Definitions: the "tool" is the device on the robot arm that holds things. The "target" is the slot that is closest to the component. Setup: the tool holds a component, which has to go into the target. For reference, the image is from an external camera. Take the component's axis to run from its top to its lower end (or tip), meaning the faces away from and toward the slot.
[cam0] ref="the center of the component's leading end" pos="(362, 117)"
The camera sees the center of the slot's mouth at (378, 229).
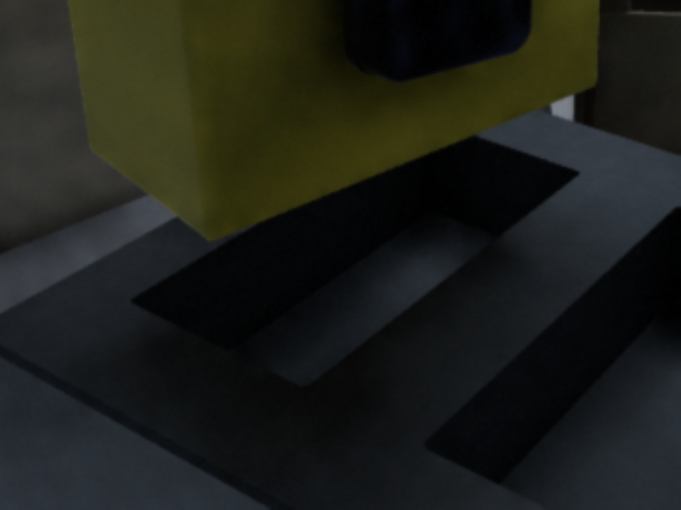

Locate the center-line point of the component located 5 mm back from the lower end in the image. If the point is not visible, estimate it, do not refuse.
(360, 81)
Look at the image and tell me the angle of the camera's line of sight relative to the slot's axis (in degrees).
57°
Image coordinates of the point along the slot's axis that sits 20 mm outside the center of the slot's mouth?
(374, 101)
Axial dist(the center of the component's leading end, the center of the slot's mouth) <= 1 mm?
No
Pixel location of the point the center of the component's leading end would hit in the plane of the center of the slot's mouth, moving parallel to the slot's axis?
(368, 252)
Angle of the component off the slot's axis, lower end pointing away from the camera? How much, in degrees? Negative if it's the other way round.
-1
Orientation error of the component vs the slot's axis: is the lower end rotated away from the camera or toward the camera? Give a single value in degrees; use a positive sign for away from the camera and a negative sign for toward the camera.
-1
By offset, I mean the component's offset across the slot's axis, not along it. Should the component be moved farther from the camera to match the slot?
Yes
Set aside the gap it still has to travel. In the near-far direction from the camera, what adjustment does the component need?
Move it farther from the camera.
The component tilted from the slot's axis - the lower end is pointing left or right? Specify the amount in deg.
0°
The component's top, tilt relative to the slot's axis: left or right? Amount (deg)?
0°
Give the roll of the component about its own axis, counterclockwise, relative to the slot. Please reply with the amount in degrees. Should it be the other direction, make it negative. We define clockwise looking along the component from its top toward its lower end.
-13
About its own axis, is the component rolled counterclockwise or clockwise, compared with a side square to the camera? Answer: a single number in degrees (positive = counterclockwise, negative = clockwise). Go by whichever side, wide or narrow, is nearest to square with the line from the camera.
34
